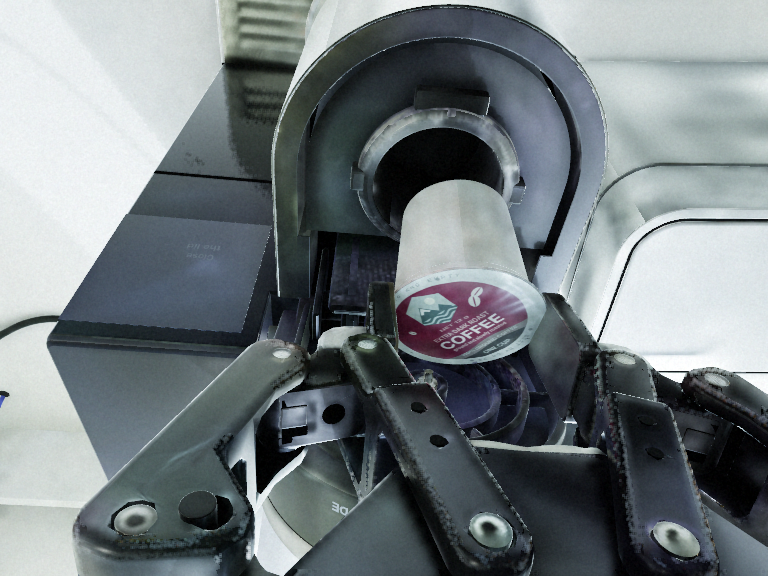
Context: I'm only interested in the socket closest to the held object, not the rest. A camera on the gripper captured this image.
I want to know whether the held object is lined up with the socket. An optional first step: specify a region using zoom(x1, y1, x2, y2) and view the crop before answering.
zoom(250, 70, 580, 400)
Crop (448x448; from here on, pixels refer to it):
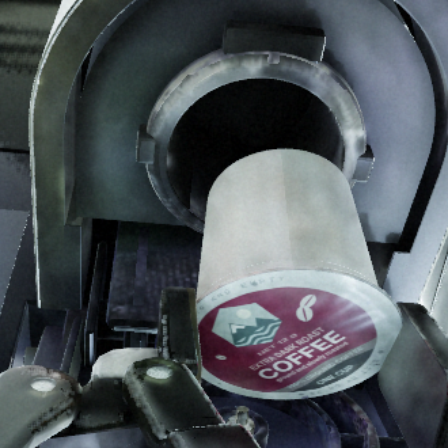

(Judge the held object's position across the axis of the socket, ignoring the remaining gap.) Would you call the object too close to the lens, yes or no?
No

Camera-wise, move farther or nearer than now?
Nearer

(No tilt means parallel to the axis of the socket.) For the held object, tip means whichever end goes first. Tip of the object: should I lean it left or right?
Left.

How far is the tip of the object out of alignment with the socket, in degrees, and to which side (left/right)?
2 degrees, right

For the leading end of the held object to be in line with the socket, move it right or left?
Left

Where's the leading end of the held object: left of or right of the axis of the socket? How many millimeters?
Right, 5 mm

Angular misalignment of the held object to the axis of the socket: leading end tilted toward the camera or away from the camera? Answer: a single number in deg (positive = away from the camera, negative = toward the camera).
-9

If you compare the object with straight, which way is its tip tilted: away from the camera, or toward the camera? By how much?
Toward the camera, 9 degrees
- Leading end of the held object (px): (278, 202)
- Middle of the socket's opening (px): (255, 162)
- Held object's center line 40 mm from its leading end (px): (288, 325)
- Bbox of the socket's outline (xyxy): [168, 79, 344, 232]
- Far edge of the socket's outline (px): (265, 232)
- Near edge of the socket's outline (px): (243, 79)
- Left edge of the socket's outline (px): (167, 175)
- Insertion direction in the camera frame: [0.01, -0.66, 0.75]
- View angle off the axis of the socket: 32 degrees
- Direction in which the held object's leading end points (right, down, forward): [0.03, -0.78, 0.63]
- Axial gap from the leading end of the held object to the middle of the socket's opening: 6 mm
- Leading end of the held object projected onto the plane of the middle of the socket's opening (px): (276, 190)
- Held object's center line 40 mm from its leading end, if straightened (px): (293, 305)
